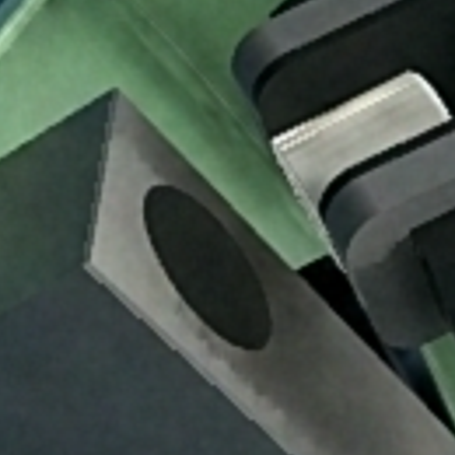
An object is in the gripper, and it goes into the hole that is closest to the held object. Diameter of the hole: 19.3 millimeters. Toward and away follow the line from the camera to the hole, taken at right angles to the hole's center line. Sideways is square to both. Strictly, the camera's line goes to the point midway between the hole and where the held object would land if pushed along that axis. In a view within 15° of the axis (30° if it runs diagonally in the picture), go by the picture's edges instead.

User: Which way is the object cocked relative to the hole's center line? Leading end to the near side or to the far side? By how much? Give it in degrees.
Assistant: near side, 23 degrees

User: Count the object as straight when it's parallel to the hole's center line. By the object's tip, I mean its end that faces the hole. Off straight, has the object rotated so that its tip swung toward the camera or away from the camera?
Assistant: Toward the camera

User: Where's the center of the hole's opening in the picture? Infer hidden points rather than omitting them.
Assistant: (210, 268)

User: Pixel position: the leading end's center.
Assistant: (310, 212)

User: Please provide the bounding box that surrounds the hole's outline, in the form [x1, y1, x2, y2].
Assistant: [142, 183, 271, 351]

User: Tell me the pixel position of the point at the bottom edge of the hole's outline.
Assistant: (264, 348)

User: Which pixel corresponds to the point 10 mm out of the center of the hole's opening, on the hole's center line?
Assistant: (289, 221)

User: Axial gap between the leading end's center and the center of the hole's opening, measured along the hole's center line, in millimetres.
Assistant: 12 mm

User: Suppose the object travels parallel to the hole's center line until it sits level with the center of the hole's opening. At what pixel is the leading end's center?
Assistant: (213, 269)
